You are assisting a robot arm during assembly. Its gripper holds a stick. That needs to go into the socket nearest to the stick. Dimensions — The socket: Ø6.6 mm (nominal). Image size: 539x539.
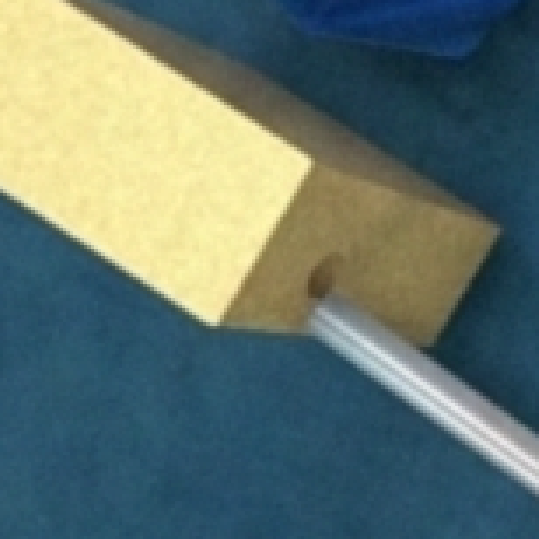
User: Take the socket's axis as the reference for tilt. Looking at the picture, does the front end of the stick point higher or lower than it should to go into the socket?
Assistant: higher

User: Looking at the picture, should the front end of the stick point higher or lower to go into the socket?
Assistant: lower

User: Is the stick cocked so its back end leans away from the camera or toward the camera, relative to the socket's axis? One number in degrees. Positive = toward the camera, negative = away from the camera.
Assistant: +3.4

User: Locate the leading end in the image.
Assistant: (321, 310)

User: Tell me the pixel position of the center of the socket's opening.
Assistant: (326, 274)

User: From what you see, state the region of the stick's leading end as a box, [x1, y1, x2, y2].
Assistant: [302, 290, 339, 329]

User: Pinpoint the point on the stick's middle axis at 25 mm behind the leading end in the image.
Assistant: (477, 422)

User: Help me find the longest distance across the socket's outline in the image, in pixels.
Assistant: 54 px

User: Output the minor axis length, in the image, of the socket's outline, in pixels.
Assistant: 25 px

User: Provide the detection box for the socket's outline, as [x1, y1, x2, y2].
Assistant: [306, 251, 344, 297]

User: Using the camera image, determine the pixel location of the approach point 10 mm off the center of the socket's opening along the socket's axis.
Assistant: (392, 317)

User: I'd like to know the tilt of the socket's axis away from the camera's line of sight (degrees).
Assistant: 63.7 degrees

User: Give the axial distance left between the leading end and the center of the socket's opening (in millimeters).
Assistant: 2.0 mm

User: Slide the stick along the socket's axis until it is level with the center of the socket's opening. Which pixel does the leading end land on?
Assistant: (308, 301)
